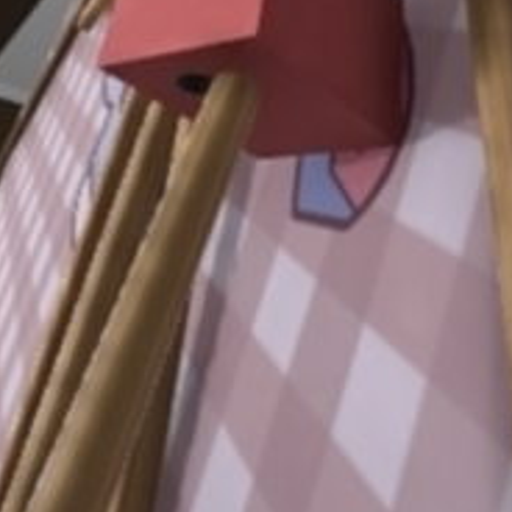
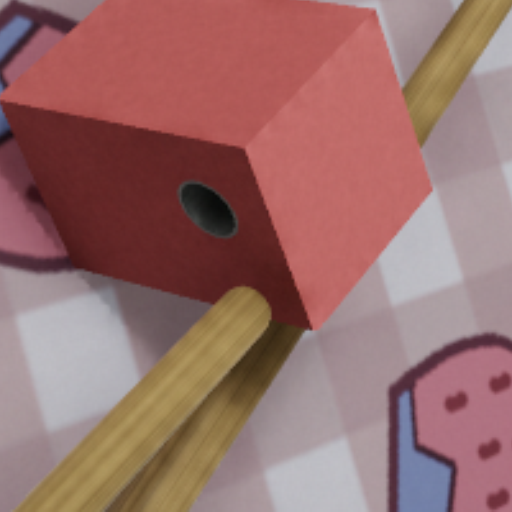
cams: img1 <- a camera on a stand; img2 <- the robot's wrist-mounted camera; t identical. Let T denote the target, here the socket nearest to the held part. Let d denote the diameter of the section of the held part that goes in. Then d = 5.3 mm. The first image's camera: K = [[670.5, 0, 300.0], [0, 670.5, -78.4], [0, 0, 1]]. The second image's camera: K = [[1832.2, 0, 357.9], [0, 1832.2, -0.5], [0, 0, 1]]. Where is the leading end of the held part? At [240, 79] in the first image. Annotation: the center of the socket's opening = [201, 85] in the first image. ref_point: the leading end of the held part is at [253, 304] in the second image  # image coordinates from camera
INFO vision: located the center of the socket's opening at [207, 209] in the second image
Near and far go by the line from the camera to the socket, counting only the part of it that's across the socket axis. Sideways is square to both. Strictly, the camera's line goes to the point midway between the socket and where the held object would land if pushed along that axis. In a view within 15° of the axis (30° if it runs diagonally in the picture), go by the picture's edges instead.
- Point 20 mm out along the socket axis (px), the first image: [161, 274]
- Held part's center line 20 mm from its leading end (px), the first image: [159, 283]
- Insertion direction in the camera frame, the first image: [0.11, -0.80, 0.60]
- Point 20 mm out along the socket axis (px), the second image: [76, 350]
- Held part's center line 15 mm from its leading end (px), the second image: [166, 395]
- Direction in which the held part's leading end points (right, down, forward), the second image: [0.48, -0.43, 0.77]
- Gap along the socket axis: 2.3 mm
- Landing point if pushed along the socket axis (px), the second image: [266, 288]
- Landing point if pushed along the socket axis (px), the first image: [244, 59]

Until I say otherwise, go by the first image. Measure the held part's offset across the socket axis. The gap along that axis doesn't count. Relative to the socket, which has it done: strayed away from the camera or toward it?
toward

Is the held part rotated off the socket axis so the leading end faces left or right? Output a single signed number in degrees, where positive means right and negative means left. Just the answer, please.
11

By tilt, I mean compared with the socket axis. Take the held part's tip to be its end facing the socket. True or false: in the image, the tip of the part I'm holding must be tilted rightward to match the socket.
False

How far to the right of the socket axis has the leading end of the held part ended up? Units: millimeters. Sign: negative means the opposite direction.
4.2

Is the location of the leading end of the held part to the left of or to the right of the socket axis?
Right
